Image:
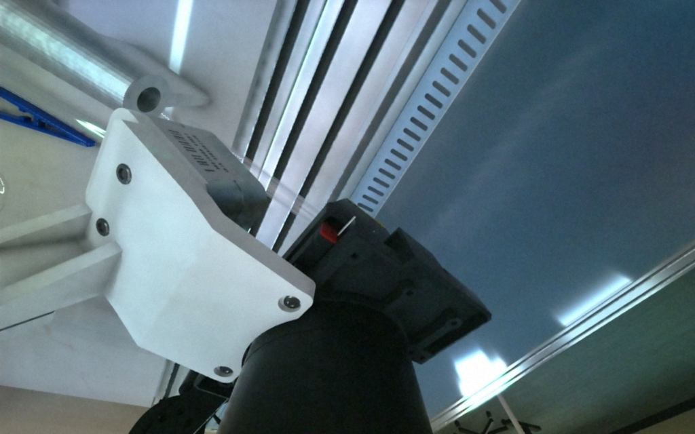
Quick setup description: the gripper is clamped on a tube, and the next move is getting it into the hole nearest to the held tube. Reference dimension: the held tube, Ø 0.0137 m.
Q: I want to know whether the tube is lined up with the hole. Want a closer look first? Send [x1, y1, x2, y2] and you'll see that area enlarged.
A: [120, 60, 220, 160]
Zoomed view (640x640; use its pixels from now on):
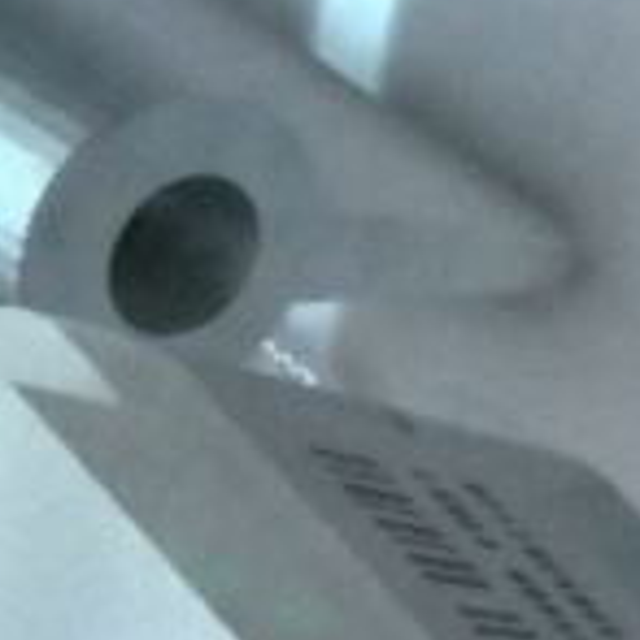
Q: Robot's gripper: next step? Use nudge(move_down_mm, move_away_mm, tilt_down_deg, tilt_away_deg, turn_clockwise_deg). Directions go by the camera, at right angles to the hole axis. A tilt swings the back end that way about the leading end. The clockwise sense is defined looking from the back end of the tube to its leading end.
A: nudge(-2.3, -2.1, -3, 0, 0)
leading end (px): (423,433)
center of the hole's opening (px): (187,257)
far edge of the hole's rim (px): (240,291)
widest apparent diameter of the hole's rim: 178 px
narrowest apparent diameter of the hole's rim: 134 px
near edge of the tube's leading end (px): (388,412)
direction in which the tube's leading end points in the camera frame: [-0.76, -0.56, -0.31]
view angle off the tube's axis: 66.6°
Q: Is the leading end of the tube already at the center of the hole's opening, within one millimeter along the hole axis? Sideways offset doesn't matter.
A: no
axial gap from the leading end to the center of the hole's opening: 20 mm
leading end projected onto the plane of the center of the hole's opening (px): (187,287)
